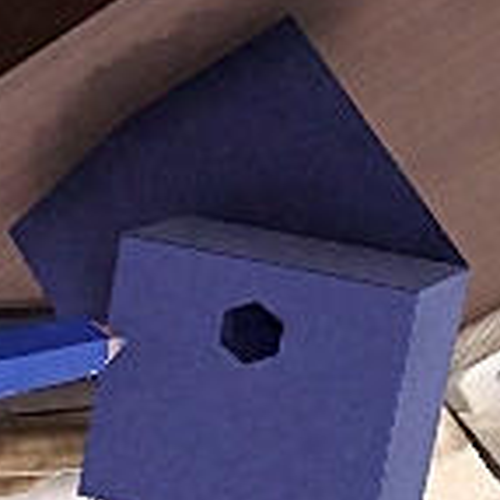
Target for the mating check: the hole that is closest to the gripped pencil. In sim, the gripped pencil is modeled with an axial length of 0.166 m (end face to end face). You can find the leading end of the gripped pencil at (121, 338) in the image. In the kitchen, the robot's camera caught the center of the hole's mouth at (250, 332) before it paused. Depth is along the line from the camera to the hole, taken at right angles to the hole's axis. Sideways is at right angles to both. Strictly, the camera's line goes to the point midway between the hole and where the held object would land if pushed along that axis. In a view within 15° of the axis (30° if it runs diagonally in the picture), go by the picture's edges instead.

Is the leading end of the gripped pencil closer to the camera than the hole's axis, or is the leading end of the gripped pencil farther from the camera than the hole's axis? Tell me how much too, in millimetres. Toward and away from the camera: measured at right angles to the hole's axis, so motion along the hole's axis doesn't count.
3.6 mm farther
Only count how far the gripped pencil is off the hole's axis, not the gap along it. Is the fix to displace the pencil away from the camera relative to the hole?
No
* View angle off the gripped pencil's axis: 22°
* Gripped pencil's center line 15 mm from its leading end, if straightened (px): (73, 356)
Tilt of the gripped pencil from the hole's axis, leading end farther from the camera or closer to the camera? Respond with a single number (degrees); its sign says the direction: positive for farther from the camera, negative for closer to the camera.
-1
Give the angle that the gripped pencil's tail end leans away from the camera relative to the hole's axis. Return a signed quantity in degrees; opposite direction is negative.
1
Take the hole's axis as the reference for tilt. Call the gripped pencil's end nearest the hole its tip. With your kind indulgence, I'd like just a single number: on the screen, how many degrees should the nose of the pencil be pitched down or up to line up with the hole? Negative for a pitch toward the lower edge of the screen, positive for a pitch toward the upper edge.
+3°
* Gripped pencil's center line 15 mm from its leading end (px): (69, 349)
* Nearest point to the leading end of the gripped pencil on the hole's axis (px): (167, 367)
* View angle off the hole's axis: 19°
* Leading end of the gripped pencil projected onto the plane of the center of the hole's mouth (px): (208, 306)
